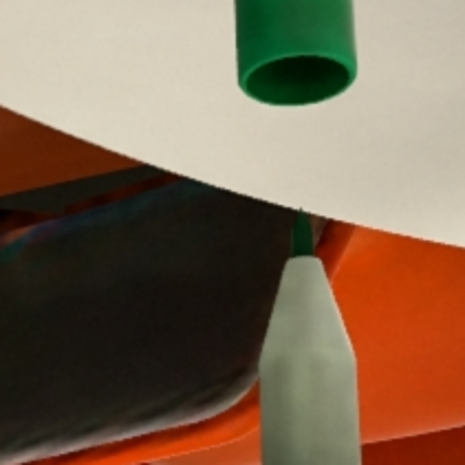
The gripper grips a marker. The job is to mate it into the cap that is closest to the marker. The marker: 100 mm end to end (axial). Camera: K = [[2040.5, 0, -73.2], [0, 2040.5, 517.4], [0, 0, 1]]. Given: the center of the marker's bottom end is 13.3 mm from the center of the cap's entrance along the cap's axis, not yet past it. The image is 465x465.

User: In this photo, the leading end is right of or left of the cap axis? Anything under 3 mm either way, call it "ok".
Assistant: ok

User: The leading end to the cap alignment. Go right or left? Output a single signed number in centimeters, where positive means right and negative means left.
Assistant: +0.02

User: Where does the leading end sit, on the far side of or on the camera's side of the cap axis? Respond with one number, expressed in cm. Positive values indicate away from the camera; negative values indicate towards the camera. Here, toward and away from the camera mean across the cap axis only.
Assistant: -0.19

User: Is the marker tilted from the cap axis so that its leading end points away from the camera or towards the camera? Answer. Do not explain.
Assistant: Towards

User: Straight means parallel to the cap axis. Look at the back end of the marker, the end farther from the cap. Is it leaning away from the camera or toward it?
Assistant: Away

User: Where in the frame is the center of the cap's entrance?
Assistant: (297, 80)

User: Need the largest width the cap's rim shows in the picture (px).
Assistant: 104 px

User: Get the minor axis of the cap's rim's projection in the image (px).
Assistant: 48 px

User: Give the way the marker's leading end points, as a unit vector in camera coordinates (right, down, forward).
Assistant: [0.00, -0.98, 0.18]

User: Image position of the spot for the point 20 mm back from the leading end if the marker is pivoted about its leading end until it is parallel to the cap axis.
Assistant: (311, 421)

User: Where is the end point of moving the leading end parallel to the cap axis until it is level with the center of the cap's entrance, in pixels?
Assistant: (294, 70)
